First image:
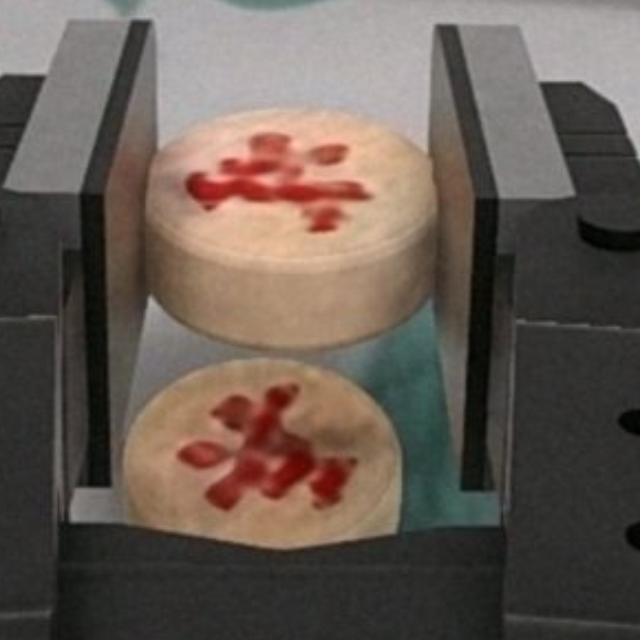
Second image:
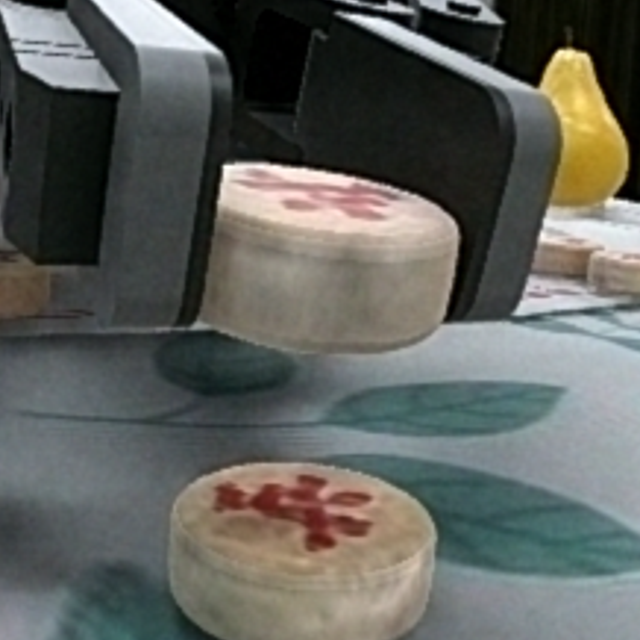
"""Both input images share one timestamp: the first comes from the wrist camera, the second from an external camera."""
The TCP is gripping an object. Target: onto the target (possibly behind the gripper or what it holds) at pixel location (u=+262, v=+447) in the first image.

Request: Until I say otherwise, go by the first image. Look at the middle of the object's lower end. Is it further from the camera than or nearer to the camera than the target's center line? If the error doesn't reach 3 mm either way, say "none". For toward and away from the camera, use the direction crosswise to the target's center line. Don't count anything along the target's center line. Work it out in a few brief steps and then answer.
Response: The first image: leading end at (291, 273), target at (262, 447)
The second image: leading end at (300, 302), target at (305, 509)
Let g be the gap along the axis, d the offset away from the first image's camera, and s the offset to the right in the first image
s ≈ 2.3 mm
In the first image it looks 14.1 mm out along the axis: 0.7 g + 0.71 d - 0.01 s = 14.1
In the second image it looks 17.5 mm out along the axis: 0.9 g - 0.39 d - 0.19 s = 17.5
Solving: g = 20.0 mm, d = 0.2 mm
Answer: none
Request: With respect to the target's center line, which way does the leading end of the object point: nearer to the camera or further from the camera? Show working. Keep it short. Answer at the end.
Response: Leading end at (291, 273)
10 mm back along its center line: (292, 168)
If it were straight, that would be at (292, 177)
The difference has a component of 9.8 px further from the camera
At about 7.58 px/mm, that's 9.8 / 7.58 = 1.3 mm
Its rear end leans asin(1.3 / 10) = 7° that way, so its leading end points nearer to the camera
Answer: Nearer
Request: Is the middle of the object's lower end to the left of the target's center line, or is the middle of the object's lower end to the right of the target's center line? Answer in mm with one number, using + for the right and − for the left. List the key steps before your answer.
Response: Leading end at (291, 273), target at (262, 447)
Gap along the axis ≈ 20.0 mm
Pushed straight on, it lands at (288, 446)
Its miss has a component of 26.0 px to the right
Scale that way ≈ 11.31 px/mm
Offset = 26.0 / 11.31 = 2.3 mm
Answer: 2.3
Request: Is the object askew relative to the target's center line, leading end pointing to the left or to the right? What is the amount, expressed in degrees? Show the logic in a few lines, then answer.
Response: Leading end at (291, 273)
10 mm back along its center line: (292, 168)
If it were straight, that would be at (292, 177)
The difference has a component of 0.5 px to the left
At about 12.48 px/mm, that's 0.5 / 12.48 = 0.0 mm
Its rear end leans asin(0.0 / 10) = 0° that way
Answer: 0 deg
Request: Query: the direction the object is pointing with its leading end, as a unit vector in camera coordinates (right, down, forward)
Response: [-0.02, 0.89, 0.45]
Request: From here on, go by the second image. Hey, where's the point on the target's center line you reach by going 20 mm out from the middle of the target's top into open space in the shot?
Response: (324, 302)
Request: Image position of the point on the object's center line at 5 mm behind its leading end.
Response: (309, 247)
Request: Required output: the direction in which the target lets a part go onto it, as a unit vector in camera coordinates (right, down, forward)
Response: [-0.10, 0.99, 0.06]
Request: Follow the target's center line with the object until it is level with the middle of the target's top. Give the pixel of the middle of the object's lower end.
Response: (282, 511)
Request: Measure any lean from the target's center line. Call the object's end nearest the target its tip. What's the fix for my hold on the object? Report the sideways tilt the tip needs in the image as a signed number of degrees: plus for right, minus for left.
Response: 3°
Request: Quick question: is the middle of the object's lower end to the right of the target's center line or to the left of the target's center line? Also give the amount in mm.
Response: Left, 2.0 mm
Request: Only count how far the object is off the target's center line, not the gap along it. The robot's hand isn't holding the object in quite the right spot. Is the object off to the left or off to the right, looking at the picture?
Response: It's off to the left.
